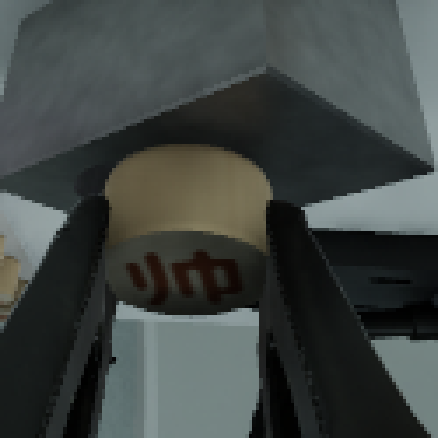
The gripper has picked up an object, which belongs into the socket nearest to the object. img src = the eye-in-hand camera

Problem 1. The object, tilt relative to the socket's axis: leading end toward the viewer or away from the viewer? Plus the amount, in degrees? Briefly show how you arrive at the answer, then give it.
Leading end at (188, 188)
10 mm back along its center line: (186, 258)
If it were straight, that would be at (186, 263)
The difference has a component of 3.7 px toward the viewer
At about 2.06 px/mm, that's 3.7 / 2.06 = 1.8 mm
Its rear end leans asin(1.8 / 10) = 10° that way, so its leading end points away from the viewer
Final answer: Away, 10 degrees
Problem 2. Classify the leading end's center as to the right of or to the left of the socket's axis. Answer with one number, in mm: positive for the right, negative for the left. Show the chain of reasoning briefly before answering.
Leading end at (188, 188), socket at (159, 191)
Gap along the axis ≈ 4.0 mm
Pushed straight in, it lands at (188, 160)
Its miss has a component of 27.5 px to the right
Scale that way ≈ 6.17 px/mm
Offset = 27.5 / 6.17 = 4.5 mm
Final answer: +4.5
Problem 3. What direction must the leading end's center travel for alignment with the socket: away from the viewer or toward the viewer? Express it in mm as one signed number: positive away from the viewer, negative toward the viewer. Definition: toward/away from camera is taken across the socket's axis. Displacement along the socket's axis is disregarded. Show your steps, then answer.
Leading end at (188, 188), socket at (159, 191)
Gap along the axis ≈ 4.0 mm
Pushed straight in, it lands at (188, 160)
Its miss has a component of 31.7 px toward the viewer
Scale that way ≈ 2.32 px/mm
Offset = 31.7 / 2.32 = 13.7 mm
Final answer: +13.7
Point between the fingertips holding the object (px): (187, 229)
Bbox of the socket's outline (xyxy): [73, 157, 245, 219]
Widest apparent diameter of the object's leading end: 165 px
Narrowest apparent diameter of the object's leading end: 90 px
